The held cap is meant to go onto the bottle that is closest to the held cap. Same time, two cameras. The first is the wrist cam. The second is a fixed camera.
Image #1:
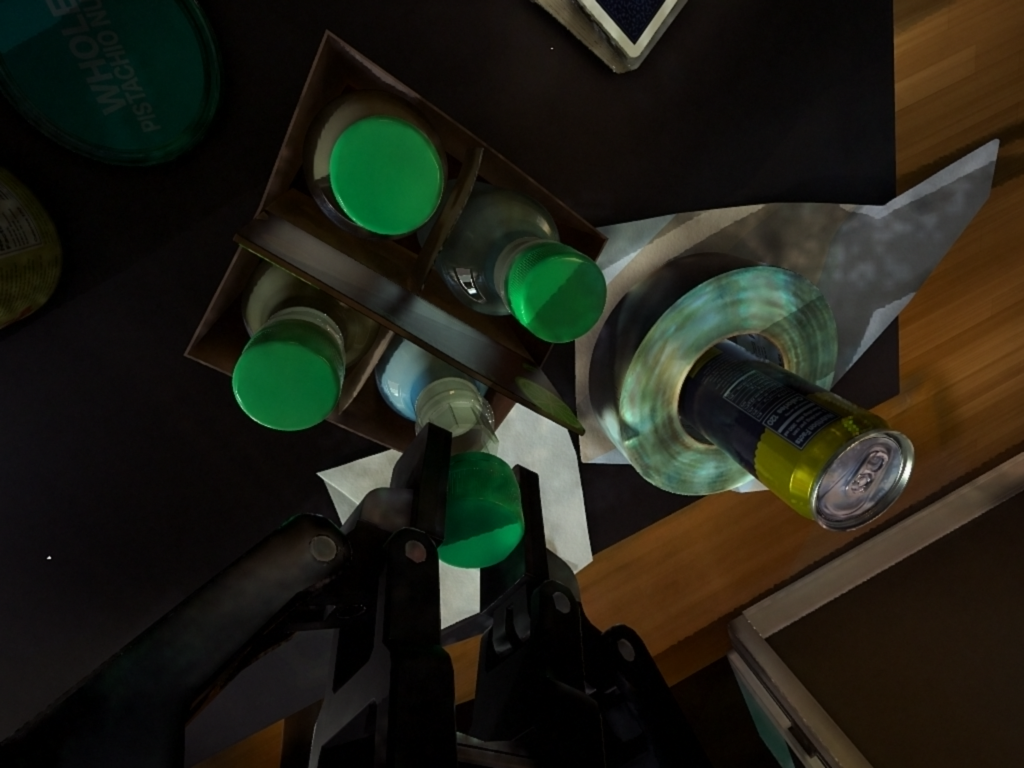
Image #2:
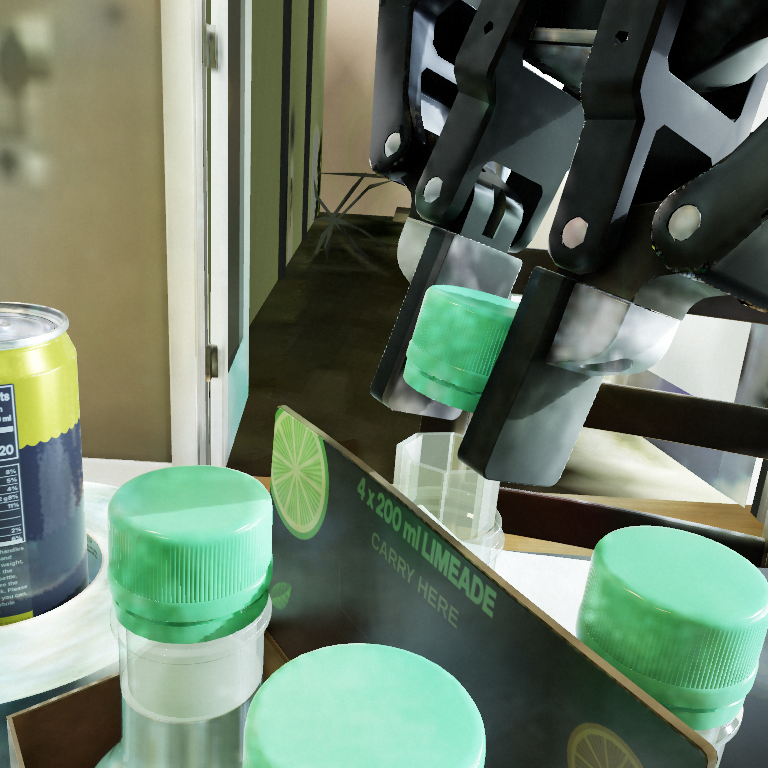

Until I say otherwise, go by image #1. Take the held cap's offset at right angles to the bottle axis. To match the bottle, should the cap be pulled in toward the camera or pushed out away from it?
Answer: Pulled in
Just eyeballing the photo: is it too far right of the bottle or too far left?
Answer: It's too far left.
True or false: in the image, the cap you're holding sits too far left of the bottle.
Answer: True
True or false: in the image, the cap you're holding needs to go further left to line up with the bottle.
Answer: False
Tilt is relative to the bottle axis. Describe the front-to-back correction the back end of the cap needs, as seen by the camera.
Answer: Leaning toward the camera
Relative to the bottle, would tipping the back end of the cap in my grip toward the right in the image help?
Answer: Yes
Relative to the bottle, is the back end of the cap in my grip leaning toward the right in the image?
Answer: No
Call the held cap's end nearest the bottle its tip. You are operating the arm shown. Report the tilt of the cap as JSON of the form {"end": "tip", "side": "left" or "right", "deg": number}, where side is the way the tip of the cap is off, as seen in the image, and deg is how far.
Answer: {"end": "tip", "side": "right", "deg": 10.1}
